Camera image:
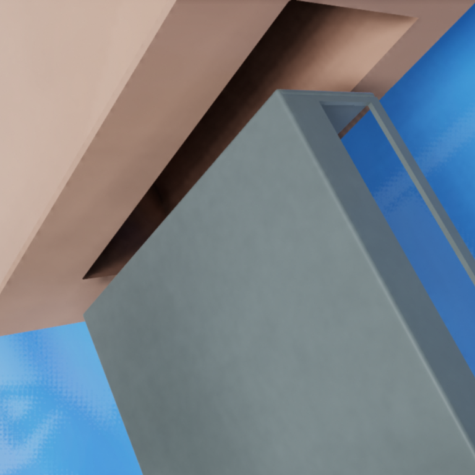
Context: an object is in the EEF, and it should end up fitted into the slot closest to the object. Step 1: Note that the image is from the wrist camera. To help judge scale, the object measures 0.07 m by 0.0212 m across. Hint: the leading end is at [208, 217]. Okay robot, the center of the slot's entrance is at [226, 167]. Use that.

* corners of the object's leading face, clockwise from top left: [275, 87], [373, 91], [165, 298], [81, 314]
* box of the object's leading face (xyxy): [81, 87, 373, 314]
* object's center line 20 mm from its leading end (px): [254, 316]
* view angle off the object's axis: 68.1°
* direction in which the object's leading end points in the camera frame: [-0.39, -0.85, 0.35]
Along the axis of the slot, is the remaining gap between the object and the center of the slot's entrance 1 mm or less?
no
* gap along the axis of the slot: 6 mm
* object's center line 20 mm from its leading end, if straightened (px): [252, 317]
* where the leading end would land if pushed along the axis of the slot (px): [196, 191]
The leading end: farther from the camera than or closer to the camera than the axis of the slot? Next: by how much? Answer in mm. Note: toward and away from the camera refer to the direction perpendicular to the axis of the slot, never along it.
4 mm farther
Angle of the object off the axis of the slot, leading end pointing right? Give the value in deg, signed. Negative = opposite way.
-0.8
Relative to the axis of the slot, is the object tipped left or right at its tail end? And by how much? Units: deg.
0.8° right
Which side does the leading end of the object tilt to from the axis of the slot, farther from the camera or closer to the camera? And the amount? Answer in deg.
1.3° closer
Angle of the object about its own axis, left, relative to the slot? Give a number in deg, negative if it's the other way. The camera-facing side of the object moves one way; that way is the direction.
-1.4
